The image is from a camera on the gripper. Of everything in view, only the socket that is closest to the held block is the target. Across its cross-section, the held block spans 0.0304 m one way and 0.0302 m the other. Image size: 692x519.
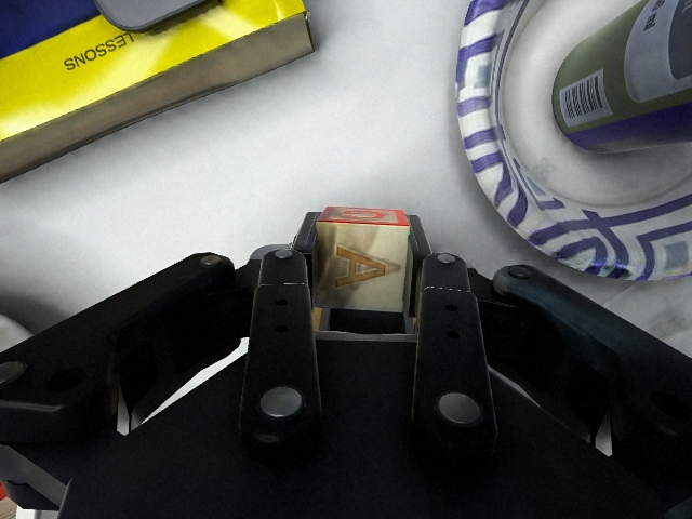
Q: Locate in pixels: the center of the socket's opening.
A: x=366, y=333
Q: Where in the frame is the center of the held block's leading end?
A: x=359, y=294
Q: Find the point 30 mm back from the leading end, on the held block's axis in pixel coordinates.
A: x=363, y=215
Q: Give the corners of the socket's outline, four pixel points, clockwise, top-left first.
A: x=330, y=305, x=403, y=310, x=409, y=365, x=323, y=359
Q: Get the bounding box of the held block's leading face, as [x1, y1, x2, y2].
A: [313, 279, 402, 313]
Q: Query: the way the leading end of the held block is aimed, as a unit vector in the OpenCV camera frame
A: [-0.04, 0.96, 0.29]
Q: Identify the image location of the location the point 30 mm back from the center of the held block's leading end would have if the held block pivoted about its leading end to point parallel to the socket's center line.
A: x=364, y=223
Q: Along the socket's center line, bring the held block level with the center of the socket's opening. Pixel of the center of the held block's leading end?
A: x=356, y=328
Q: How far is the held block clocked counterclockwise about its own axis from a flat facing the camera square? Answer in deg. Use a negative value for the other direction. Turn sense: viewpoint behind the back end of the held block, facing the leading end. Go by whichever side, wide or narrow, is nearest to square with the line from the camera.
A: -0.7
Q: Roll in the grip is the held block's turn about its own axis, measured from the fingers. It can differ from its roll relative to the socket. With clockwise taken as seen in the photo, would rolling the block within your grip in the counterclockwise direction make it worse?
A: No
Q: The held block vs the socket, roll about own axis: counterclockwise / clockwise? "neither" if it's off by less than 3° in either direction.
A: neither
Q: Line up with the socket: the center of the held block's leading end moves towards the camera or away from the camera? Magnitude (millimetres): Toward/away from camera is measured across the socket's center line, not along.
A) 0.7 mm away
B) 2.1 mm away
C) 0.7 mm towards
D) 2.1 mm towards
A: D
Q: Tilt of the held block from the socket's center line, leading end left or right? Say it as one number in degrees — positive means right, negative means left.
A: 1.2
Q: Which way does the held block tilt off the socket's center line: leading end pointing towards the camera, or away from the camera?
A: towards
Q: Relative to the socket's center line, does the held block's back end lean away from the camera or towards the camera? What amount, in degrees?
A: away, 15.3°
